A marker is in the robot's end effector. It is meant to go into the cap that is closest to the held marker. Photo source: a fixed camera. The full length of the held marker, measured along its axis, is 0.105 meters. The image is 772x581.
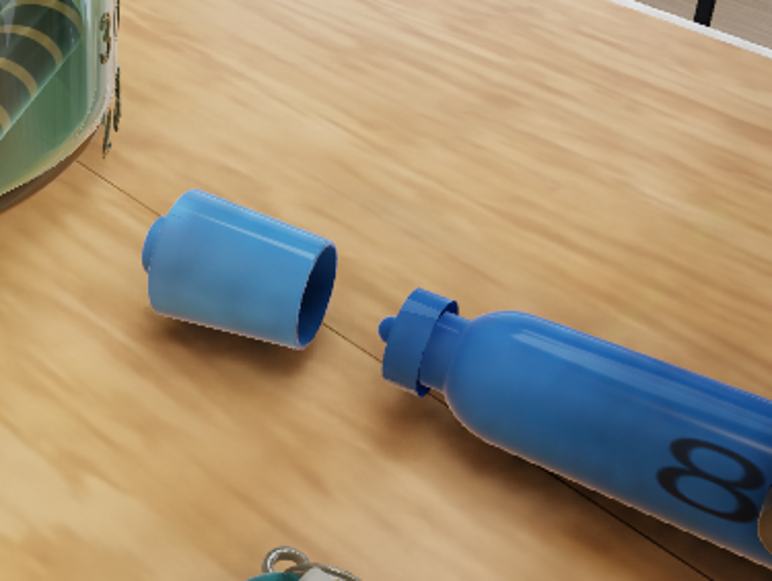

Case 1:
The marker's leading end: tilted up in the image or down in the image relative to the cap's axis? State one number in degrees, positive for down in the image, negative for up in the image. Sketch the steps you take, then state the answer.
Leading end at (379, 325)
30 mm back along its center line: (607, 416)
If it were straight, that would be at (613, 400)
The difference has a component of 17.4 px down in the image
At about 8.38 px/mm, that's 17.4 / 8.38 = 2.1 mm
Its tail end leans asin(2.1 / 30) = 4° that way, so its leading end points up in the image
So: -4
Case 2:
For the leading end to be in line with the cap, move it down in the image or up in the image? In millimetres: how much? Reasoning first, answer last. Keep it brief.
Leading end at (379, 325), cap at (317, 295)
Gap along the axis ≈ 9.5 mm
Pushed straight in, it lands at (311, 303)
Its miss has a component of 9.5 px down in the image
Scale that way ≈ 7.48 px/mm
Offset = 9.5 / 7.48 = 1.3 mm
So: 1.3 mm up
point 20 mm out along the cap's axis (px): (461, 341)
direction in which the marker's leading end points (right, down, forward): [-0.84, -0.28, 0.47]
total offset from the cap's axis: 2.1 mm
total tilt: 6°
